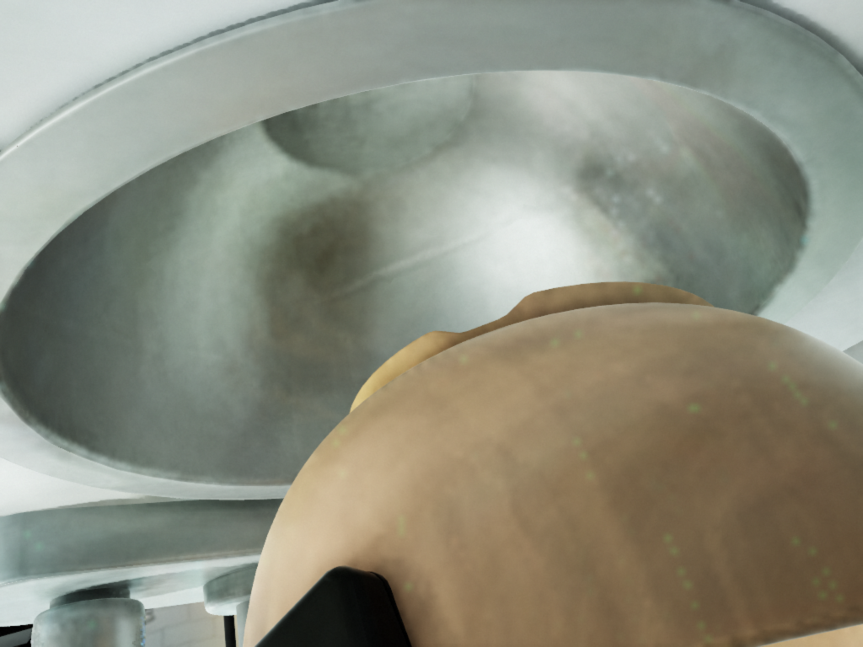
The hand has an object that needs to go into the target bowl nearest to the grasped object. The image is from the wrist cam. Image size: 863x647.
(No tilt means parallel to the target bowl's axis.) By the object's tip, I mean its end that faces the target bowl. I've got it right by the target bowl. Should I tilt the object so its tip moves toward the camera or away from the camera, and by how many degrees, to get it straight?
Tip toward the camera, 7°
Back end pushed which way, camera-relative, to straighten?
Away from the camera.
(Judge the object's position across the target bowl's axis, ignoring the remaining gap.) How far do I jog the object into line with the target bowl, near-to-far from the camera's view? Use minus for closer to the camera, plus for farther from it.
-8.9 mm
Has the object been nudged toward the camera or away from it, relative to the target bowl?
Away from it
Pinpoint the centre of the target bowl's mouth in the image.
(424, 356)
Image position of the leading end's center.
(538, 398)
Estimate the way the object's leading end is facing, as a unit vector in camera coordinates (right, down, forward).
[-0.19, -0.81, 0.55]
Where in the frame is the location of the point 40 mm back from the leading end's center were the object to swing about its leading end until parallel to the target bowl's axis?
(601, 612)
